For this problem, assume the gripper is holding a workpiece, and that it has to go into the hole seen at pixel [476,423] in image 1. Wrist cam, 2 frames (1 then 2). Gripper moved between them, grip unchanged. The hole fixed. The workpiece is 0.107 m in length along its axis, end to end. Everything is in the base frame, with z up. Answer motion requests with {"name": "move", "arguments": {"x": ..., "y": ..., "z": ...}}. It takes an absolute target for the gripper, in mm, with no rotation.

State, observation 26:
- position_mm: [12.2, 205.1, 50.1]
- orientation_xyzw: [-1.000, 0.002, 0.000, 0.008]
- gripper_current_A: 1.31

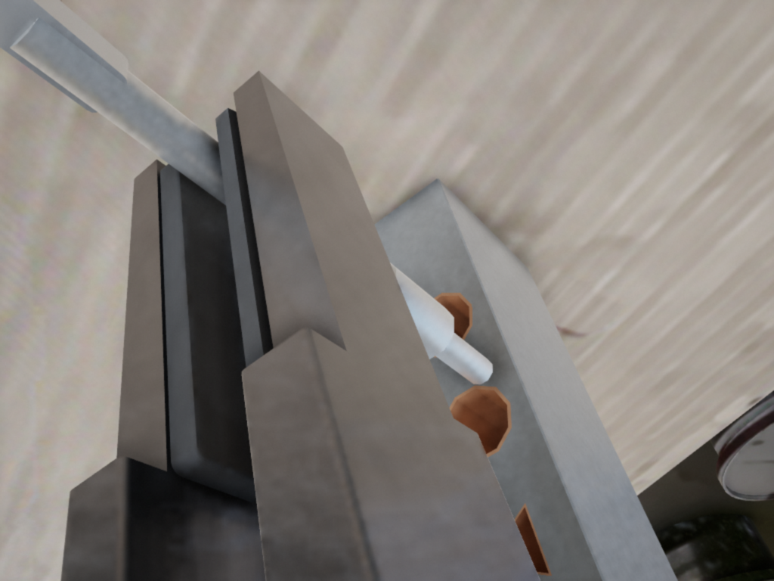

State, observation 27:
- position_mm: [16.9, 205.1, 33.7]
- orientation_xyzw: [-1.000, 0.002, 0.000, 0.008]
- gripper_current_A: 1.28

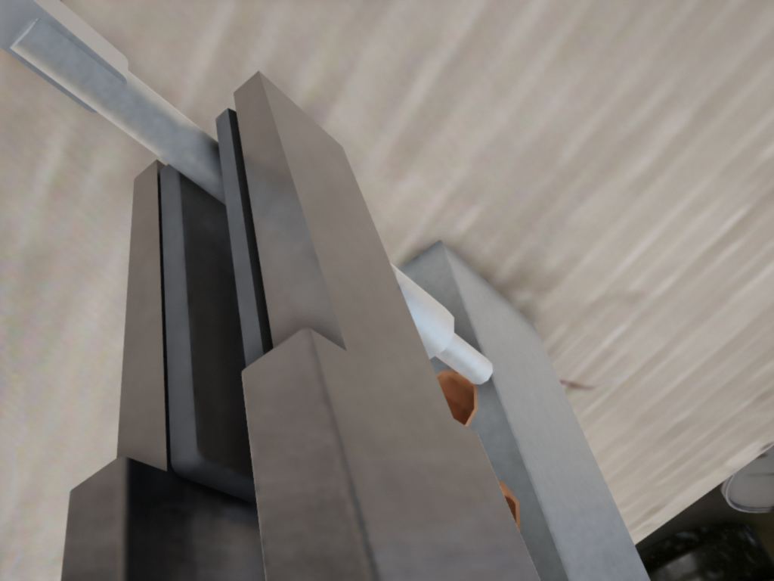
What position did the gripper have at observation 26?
[12.2, 205.1, 50.1]

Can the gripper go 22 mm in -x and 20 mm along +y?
{"name": "move", "arguments": {"x": -5.1, "y": 225.1, "z": 33.7}}

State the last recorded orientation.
[-1.000, 0.002, 0.000, 0.008]
